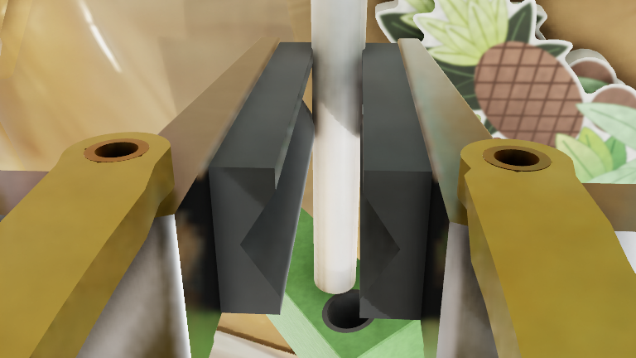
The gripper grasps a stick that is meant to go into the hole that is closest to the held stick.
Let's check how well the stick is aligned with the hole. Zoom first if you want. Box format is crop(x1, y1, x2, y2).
crop(180, 118, 420, 358)
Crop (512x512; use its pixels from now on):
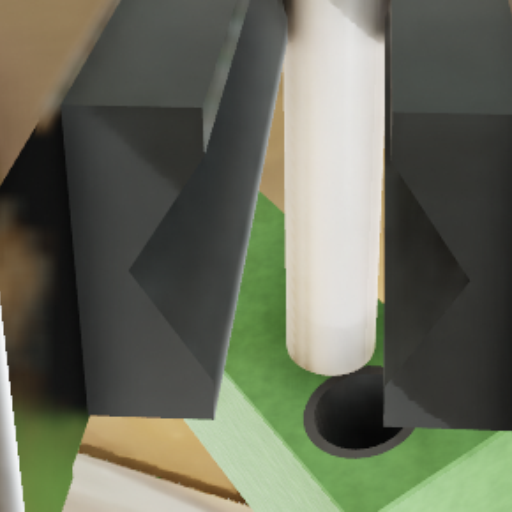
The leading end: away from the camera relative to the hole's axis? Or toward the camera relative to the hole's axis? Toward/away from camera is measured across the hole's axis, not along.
Away
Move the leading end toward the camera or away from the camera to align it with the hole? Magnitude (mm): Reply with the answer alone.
10.0 mm toward
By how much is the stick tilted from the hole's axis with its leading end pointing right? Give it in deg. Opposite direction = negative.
-12
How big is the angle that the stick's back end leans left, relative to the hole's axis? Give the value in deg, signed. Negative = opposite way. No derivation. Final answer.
-12
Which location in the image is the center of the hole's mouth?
[362, 410]
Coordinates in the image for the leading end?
[330, 347]
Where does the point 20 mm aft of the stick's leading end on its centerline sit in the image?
[332, 221]
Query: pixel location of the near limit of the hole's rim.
[372, 447]
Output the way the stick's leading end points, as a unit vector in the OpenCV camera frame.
[0.00, 0.83, 0.56]
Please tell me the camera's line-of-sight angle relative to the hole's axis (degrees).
43
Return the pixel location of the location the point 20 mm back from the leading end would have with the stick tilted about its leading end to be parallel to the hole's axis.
[297, 225]
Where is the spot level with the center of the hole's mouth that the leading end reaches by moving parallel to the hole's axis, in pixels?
[333, 356]
